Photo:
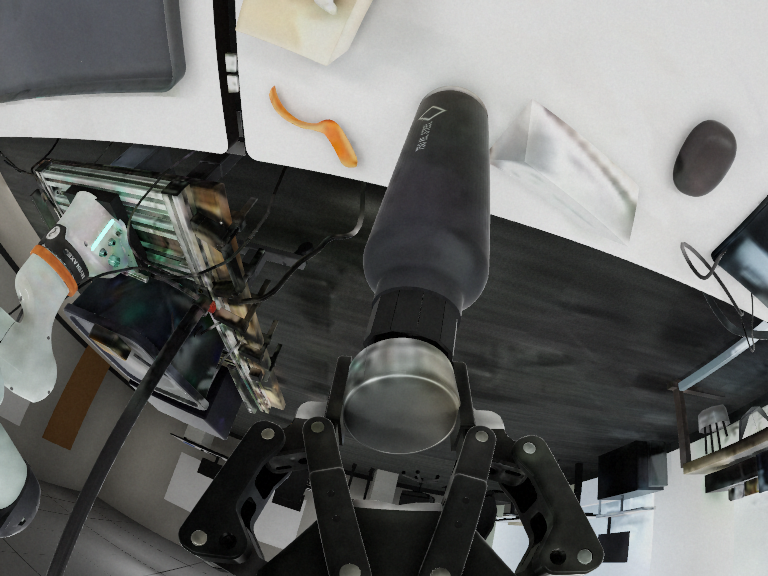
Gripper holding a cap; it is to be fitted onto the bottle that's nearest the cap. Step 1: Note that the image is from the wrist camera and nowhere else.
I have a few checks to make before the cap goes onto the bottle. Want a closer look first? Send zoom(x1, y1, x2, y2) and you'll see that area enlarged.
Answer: zoom(320, 310, 500, 490)
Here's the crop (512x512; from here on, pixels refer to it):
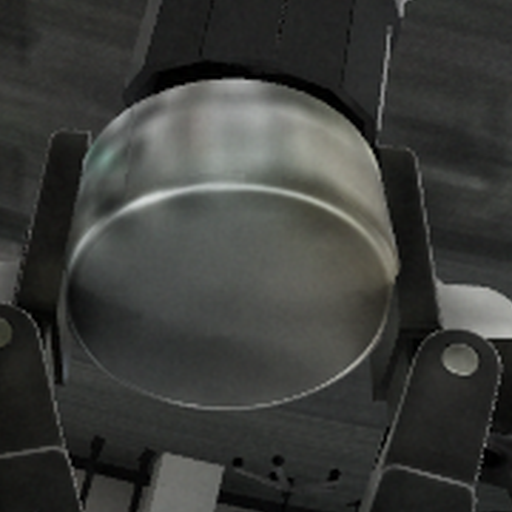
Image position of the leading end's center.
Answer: (229, 206)
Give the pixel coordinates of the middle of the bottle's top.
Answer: (249, 127)
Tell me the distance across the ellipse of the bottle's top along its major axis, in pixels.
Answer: 260
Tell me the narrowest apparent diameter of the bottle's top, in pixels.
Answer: 121
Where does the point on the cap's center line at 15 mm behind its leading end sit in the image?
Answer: (230, 268)
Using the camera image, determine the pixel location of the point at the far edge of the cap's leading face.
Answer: (216, 313)
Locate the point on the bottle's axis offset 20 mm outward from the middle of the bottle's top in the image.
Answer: (225, 235)
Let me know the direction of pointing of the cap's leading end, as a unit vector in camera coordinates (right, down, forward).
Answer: [0.02, -0.41, 0.91]
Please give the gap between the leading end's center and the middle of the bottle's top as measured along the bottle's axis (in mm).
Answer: 14
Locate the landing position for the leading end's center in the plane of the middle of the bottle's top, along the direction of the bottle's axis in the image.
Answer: (245, 132)
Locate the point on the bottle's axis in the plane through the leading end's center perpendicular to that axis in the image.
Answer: (232, 201)
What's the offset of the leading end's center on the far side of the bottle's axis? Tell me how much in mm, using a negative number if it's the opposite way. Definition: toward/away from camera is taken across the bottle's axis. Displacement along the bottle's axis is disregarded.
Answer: 2
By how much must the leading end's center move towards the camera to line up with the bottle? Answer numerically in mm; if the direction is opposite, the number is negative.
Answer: 2
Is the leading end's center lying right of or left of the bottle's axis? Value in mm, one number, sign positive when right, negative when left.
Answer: 0
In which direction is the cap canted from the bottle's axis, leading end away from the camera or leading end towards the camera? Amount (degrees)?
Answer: 28 degrees away
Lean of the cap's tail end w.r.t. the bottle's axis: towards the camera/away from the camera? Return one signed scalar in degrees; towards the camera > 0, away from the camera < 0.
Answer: 28
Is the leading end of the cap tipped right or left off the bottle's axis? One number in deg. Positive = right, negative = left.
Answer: -9
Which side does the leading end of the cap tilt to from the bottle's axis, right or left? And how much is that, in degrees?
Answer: 9 degrees left
